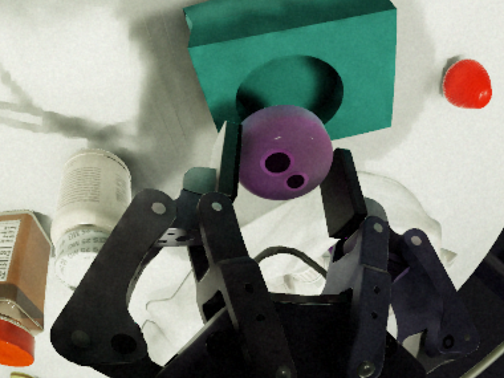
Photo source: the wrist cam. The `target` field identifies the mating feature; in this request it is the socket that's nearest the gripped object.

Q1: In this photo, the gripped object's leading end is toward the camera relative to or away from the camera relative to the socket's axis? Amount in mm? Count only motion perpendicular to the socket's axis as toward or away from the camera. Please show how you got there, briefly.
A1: Leading end at [278, 146], socket at [290, 100]
Gap along the axis ≈ 13.7 mm
Pushed straight in, it lands at [276, 125]
Its miss has a component of 22.6 px away from the camera
Scale that way ≈ 1.5 px/mm
Offset = 22.6 / 1.5 = 15.1 mm
Answer: away, 15.1 mm

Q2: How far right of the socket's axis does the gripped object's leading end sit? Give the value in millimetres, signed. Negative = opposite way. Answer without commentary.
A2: -8.5

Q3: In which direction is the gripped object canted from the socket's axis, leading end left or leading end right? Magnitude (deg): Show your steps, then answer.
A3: Leading end at [278, 146]
20 mm back along its center line: [285, 172]
If it were straight, that would be at [283, 180]
The difference has a component of 3.4 px right
At about 2.4 px/mm, that's 3.4 / 2.4 = 1.4 mm
Its rear end leans asin(1.4 / 20) = 4° that way, so its leading end points left
Answer: left, 4 degrees

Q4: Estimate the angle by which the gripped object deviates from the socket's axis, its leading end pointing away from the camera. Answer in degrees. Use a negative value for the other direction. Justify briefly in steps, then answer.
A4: Leading end at [278, 146]
20 mm back along its center line: [285, 172]
If it were straight, that would be at [283, 180]
The difference has a component of 6.4 px toward the camera
At about 1.37 px/mm, that's 6.4 / 1.37 = 4.7 mm
Its rear end leans asin(4.7 / 20) = 14° that way, so its leading end points away from the camera
Answer: +14
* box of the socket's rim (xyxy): [235, 54, 343, 137]
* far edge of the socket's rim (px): [295, 136]
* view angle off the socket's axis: 42 degrees
